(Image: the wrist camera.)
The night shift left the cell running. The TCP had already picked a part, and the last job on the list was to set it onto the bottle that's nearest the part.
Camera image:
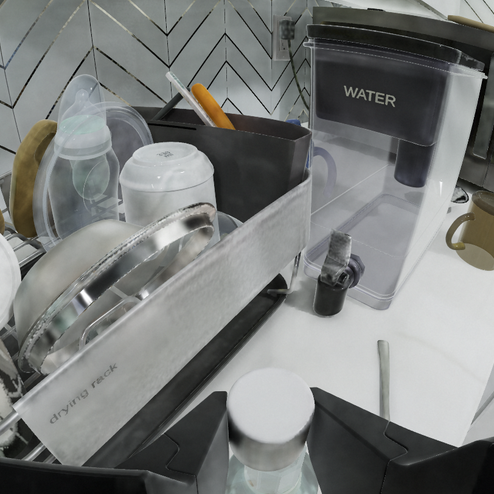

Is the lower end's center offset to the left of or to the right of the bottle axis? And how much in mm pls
4 mm left

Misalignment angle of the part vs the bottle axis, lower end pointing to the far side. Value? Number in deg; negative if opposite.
3

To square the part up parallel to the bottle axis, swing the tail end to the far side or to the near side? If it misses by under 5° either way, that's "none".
none

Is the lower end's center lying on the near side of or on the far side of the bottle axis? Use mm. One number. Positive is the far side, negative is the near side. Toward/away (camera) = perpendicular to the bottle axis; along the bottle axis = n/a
2

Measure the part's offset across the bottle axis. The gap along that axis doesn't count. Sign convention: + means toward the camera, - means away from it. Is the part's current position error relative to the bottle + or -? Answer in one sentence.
The error is -.

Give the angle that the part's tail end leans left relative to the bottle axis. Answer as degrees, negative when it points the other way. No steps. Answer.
0
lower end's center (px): (267, 436)
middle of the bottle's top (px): (277, 450)
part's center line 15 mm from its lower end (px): (269, 412)
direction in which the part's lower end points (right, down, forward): [0.04, 0.69, 0.73]
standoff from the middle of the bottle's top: 3 mm
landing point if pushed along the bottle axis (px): (266, 441)
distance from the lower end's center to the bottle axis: 5 mm
